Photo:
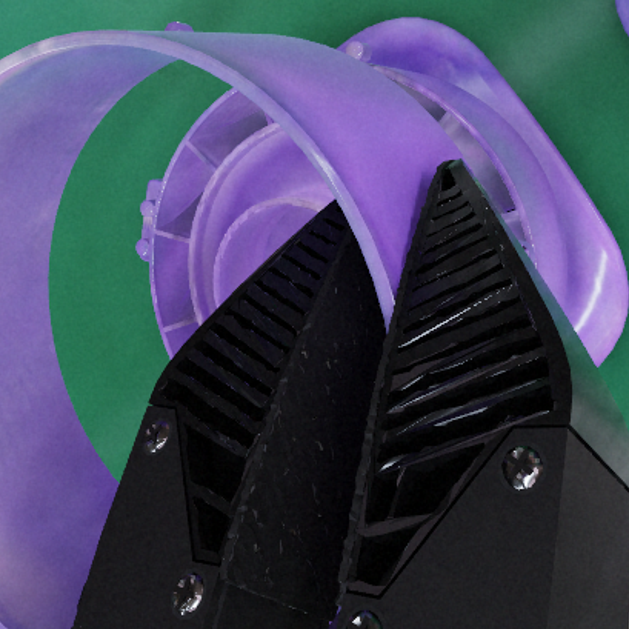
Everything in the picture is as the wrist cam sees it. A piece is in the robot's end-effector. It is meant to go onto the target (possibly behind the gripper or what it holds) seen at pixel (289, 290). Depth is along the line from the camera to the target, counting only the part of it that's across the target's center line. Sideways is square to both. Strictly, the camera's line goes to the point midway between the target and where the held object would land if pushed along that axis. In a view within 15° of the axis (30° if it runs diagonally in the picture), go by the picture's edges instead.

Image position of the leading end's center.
[246, 308]
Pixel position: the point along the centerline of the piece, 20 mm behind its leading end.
[194, 329]
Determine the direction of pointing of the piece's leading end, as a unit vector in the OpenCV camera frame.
[0.41, -0.02, 0.91]
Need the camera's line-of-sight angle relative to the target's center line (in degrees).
32.5
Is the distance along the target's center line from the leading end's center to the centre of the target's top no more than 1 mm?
No
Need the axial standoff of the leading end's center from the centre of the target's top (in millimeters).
29
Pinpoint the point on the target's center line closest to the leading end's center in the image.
[227, 315]
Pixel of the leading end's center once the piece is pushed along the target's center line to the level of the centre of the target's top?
[306, 284]
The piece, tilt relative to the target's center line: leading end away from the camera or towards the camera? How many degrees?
1.1 degrees away
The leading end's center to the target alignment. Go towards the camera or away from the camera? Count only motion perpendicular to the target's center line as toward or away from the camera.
Away
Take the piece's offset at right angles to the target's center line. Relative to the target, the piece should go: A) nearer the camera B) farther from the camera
B
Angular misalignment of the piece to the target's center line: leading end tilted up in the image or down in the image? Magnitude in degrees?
0.2 degrees down
